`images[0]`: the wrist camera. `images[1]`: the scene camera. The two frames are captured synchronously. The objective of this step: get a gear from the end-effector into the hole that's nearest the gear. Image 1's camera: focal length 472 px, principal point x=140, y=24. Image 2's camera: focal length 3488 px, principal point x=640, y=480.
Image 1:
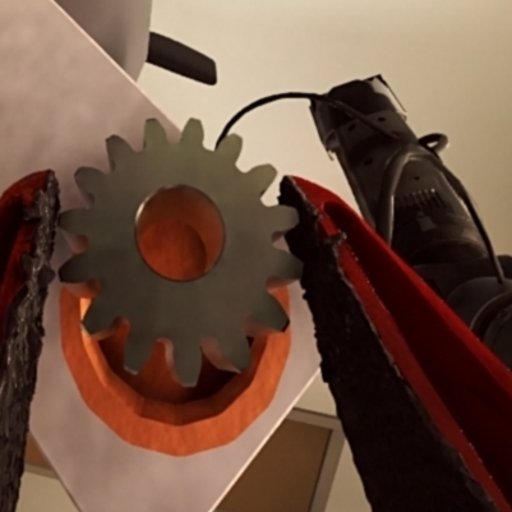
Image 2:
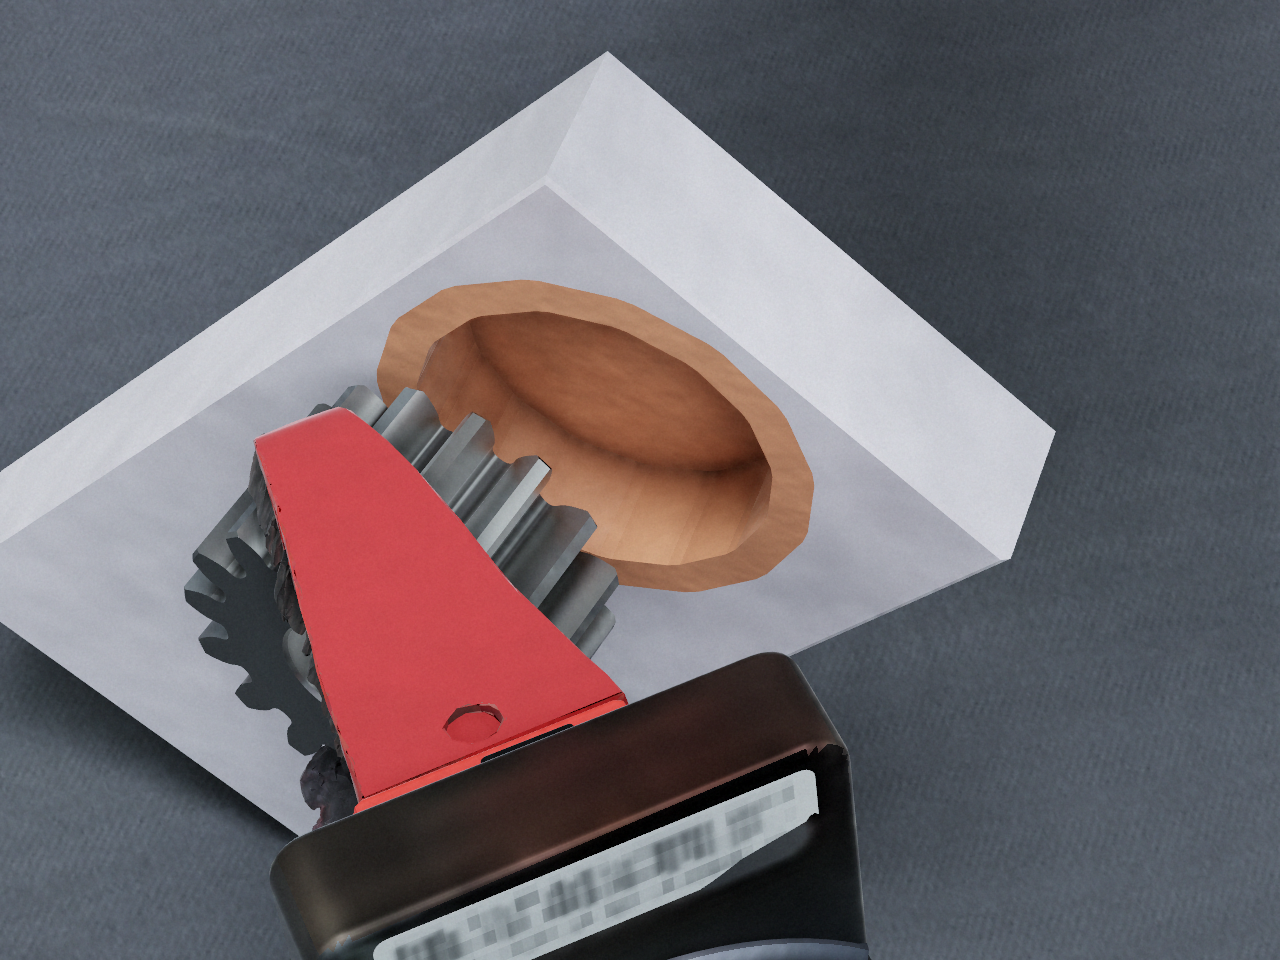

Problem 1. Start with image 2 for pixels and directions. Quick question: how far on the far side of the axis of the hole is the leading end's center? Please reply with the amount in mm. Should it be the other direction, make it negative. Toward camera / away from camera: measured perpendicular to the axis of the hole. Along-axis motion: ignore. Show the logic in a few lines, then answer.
Leading end at x=461, y=522, hole at x=593, y=442
Gap along the axis ≈ 14.8 mm
Pushed straight in, it lands at x=506, y=427
Its miss has a component of 22.5 px to the far side
Scale that way ≈ 4.95 px/mm
Offset = 22.5 / 4.95 = 4.5 mm
So: 4.5
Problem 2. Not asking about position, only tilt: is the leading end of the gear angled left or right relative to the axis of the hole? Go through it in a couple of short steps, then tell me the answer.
Leading end at x=461, y=522
10 mm back along its center line: x=415, y=581
If it were straight, that would be at x=429, y=588
The difference has a component of 16.1 px left
At about 8.85 px/mm, that's 16.1 / 8.85 = 1.8 mm
Its tail end leans asin(1.8 / 10) = 10° that way, so its leading end points right
So: Right
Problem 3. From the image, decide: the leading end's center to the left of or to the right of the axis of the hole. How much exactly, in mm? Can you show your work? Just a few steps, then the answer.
Leading end at x=461, y=522, hole at x=593, y=442
Gap along the axis ≈ 14.8 mm
Pushed straight in, it lands at x=506, y=427
Its miss has a component of 85.0 px left
Scale that way ≈ 8.57 px/mm
Offset = 85.0 / 8.57 = 9.9 mm
So: Left, 9.9 mm
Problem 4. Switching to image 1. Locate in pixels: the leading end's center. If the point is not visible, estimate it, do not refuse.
x=171, y=256
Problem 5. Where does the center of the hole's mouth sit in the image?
x=173, y=306
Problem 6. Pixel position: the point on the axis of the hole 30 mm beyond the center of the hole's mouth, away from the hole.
x=173, y=326
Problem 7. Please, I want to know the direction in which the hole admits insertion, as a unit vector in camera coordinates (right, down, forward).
[0.06, 0.42, 0.90]
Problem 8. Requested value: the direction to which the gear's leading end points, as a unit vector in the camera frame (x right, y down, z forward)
[0.00, 0.57, 0.82]
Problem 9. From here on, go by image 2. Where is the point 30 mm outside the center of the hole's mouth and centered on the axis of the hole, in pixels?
x=502, y=642
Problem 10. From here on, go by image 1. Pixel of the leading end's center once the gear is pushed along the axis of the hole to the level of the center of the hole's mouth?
x=171, y=255
